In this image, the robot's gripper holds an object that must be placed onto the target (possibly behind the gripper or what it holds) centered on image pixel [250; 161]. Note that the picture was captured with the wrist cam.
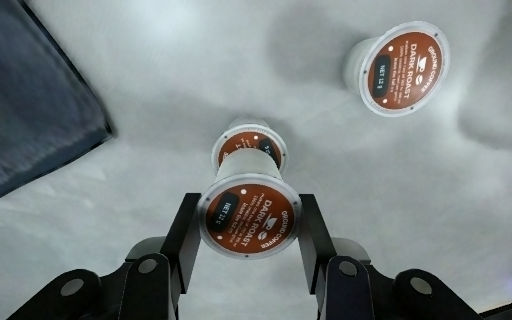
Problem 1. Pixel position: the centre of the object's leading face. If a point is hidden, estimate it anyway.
(248, 174)
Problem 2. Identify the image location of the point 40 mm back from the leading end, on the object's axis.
(250, 214)
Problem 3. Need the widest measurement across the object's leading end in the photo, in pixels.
58 px
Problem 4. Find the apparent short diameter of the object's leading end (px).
51 px
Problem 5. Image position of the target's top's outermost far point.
(250, 190)
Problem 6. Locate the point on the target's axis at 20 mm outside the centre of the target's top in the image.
(250, 177)
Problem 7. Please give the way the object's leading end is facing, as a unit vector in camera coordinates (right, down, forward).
[-0.05, -0.43, 0.90]
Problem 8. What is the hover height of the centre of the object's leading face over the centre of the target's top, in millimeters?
5.2 mm
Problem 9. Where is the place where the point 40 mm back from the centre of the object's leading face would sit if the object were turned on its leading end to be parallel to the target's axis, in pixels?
(249, 215)
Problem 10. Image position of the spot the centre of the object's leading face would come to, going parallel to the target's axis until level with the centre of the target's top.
(248, 170)
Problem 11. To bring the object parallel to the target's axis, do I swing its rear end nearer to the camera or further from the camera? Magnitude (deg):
0 degrees
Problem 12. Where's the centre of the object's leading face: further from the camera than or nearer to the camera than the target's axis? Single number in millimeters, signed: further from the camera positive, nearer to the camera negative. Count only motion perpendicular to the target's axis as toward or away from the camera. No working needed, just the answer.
+6.1
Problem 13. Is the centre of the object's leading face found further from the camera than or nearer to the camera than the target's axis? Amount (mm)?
Further, 6.1 mm
